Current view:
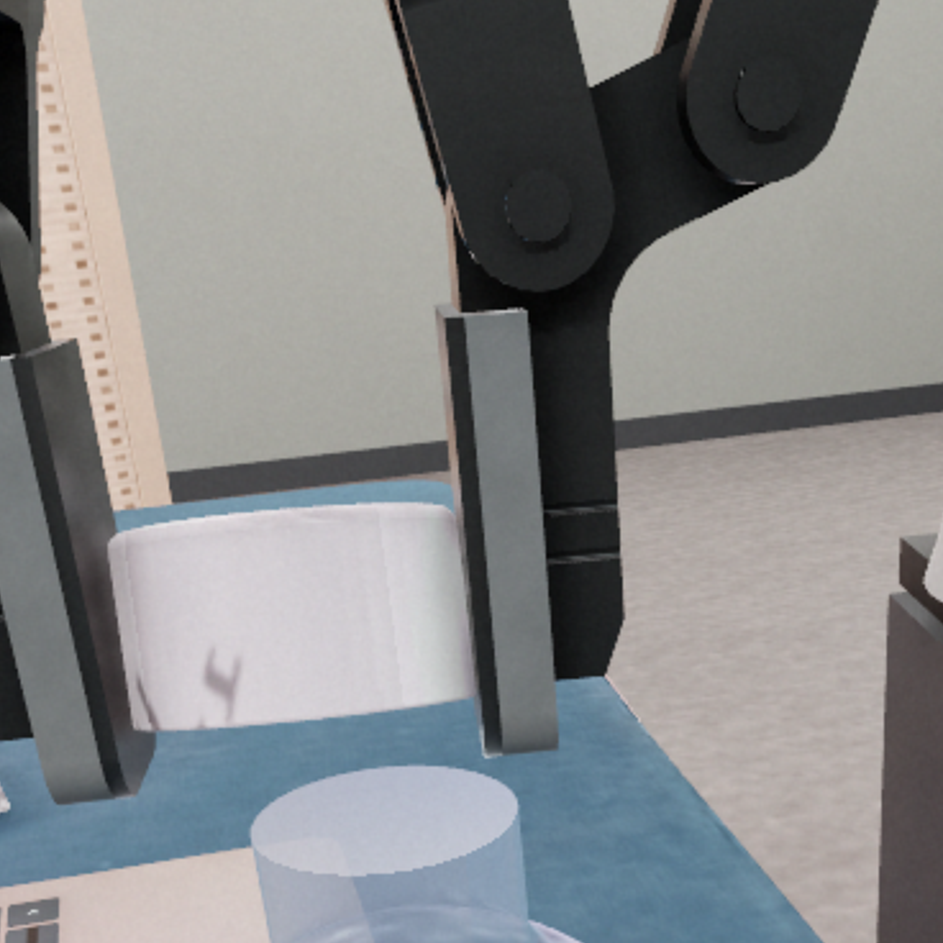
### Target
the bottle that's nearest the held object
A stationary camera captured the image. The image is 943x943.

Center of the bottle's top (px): x=385, y=816
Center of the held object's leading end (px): x=308, y=711
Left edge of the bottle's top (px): x=248, y=833
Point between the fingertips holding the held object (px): x=302, y=682
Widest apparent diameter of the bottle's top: 267 px
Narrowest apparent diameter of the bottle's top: 105 px
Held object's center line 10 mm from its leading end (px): x=294, y=603
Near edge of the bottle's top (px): x=395, y=873
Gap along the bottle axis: 11 mm
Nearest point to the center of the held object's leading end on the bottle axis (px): x=371, y=709
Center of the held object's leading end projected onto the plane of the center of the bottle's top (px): x=324, y=818
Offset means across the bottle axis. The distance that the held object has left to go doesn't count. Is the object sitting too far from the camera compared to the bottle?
Yes
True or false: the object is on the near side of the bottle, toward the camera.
False
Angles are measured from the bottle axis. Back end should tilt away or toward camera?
toward
